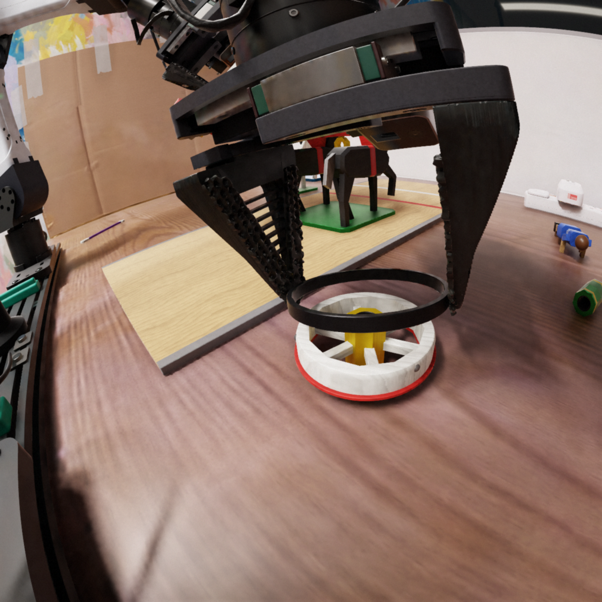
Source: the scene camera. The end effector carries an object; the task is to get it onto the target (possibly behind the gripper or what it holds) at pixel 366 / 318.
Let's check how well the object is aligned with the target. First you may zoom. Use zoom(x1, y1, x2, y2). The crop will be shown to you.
zoom(220, 180, 490, 450)
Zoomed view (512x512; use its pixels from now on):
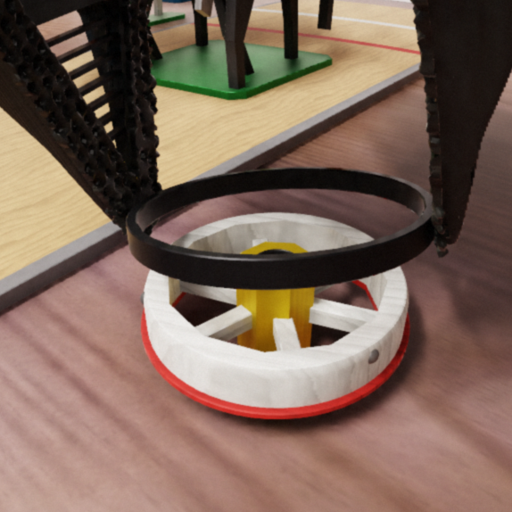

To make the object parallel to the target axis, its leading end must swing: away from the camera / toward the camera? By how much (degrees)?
away, 12.0°

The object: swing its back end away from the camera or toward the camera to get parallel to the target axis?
toward

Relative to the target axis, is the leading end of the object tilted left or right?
right

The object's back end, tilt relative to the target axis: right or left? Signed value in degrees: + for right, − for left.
-3.2

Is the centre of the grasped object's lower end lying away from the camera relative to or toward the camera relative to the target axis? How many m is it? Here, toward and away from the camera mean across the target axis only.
away, 0.002 m

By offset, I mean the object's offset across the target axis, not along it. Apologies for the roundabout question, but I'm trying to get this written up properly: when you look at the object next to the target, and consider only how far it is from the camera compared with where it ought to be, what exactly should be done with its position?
Move it closer to the camera

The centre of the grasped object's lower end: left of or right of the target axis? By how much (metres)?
right, 0.001 m

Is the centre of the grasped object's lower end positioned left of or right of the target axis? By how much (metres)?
right, 0.001 m

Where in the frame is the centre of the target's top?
[276, 262]

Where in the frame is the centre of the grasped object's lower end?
[281, 225]

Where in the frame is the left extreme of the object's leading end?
[133, 232]

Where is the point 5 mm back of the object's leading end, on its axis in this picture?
[280, 205]

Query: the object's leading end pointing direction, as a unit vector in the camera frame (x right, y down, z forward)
[0.12, 0.95, 0.30]

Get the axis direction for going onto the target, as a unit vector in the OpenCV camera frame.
[0.11, 0.86, 0.50]

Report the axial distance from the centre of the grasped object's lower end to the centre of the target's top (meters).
0.009 m

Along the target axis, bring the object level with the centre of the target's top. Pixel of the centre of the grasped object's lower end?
[281, 258]

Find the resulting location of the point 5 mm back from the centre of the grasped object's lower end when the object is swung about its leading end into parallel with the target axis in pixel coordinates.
[281, 207]
